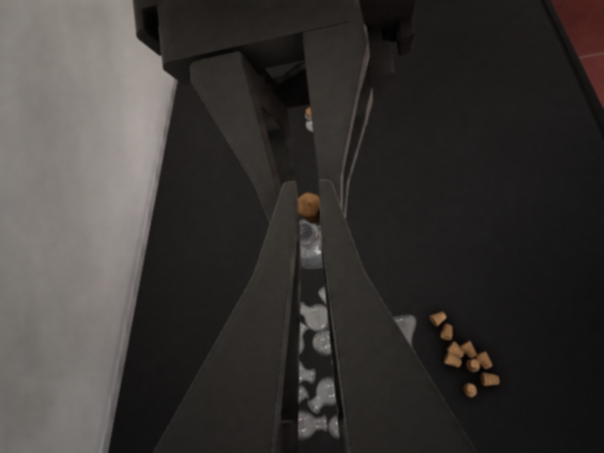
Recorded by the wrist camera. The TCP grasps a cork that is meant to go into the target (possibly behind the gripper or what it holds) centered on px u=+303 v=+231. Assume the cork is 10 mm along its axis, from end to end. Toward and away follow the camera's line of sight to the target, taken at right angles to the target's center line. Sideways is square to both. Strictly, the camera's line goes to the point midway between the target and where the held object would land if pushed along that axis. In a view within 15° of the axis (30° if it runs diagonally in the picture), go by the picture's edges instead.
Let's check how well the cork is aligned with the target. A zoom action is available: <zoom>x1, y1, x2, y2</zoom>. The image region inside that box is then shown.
<zoom>260, 180, 380, 300</zoom>
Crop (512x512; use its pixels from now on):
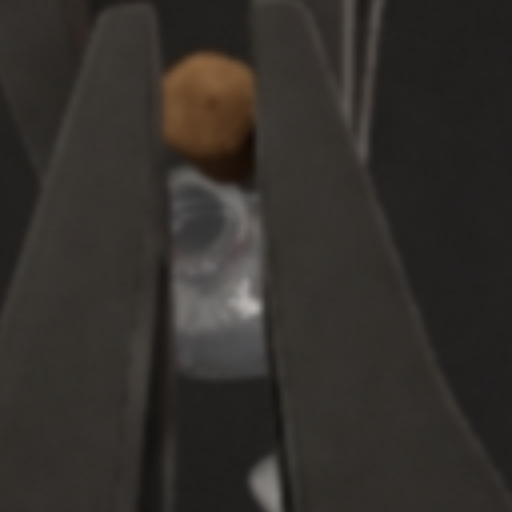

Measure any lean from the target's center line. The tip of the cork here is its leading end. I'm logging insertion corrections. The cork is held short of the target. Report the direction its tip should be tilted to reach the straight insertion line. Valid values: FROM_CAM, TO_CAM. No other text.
TO_CAM

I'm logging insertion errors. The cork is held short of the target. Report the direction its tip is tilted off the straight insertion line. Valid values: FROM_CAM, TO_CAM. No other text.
FROM_CAM

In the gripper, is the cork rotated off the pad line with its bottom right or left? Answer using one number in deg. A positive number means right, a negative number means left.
10.2
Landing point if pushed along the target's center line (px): x=280, y=262
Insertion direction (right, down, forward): [0.23, 0.45, 0.86]
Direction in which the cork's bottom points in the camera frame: [0.23, 0.32, 0.92]
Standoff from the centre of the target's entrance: 19 mm
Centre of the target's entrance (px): x=185, y=217
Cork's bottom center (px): x=233, y=154

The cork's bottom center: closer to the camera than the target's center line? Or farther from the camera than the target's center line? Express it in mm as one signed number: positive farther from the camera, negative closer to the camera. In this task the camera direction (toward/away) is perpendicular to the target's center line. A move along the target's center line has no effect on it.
-8

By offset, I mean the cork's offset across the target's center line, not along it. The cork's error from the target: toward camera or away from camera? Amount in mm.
Toward camera, 8 mm.
